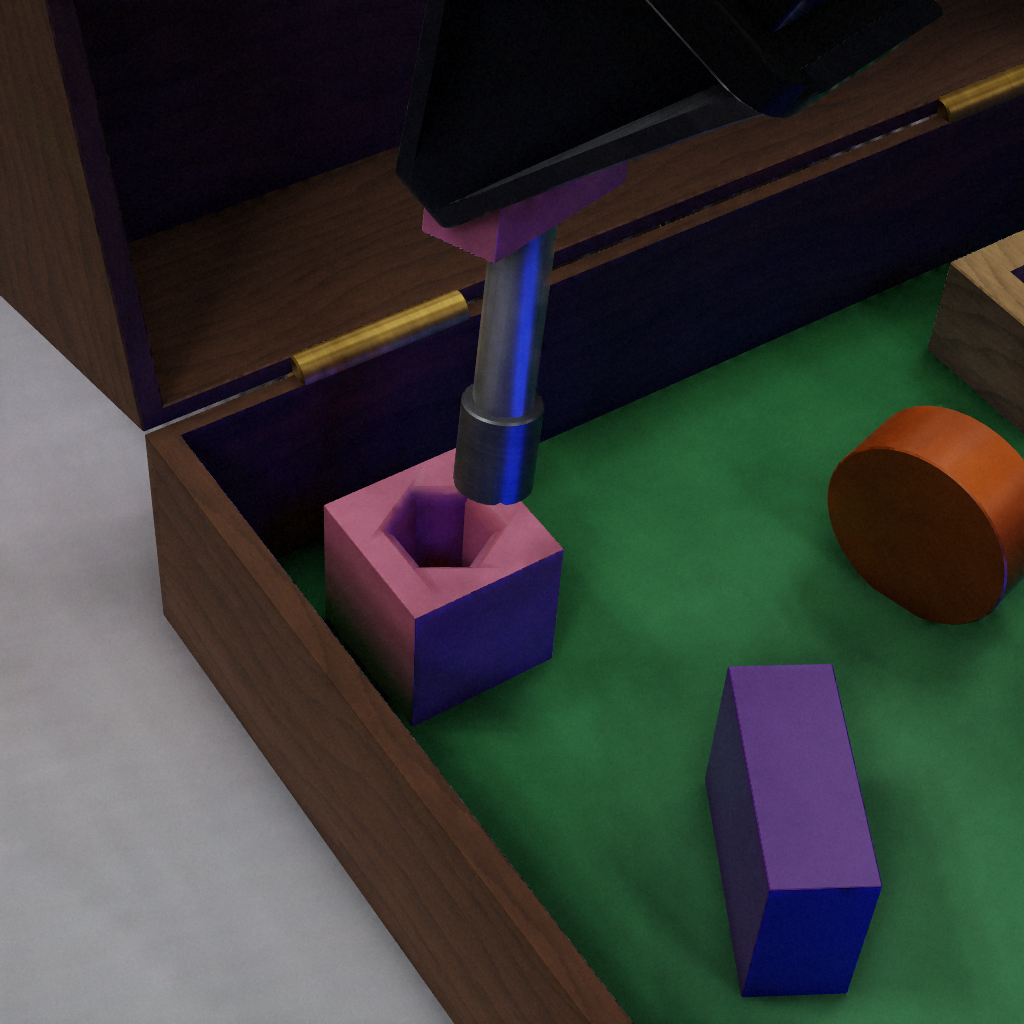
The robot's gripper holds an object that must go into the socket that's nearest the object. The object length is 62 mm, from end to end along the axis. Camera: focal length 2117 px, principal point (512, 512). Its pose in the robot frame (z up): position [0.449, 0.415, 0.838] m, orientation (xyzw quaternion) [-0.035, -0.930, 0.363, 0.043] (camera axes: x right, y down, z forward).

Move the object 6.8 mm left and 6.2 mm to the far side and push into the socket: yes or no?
No. Swing the object's tail end 3 degrees left and 10 degrees to the near side, pivoting on its bottom. Then make that move, and slide it straight in.

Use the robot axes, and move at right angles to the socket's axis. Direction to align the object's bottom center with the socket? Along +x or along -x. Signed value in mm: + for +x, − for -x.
6.0

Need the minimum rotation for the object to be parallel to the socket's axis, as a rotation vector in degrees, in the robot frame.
[-10, 4, 0]

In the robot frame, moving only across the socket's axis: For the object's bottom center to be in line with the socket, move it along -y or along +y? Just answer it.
-y

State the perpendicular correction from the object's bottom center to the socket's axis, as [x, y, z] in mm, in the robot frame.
[6.0, -7.0, 0.0]

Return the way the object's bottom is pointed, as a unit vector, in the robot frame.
[0.07, 0.17, -0.98]

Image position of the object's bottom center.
(493, 482)

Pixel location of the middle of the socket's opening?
(443, 526)

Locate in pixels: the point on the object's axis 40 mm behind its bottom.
(523, 234)

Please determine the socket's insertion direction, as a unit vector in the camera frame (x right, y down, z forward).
[-0.05, 0.68, 0.73]

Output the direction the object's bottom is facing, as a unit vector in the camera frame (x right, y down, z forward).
[-0.10, 0.80, 0.60]

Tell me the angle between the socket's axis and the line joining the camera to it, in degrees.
42 degrees

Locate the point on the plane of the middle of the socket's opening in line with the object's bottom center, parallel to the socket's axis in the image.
(487, 560)
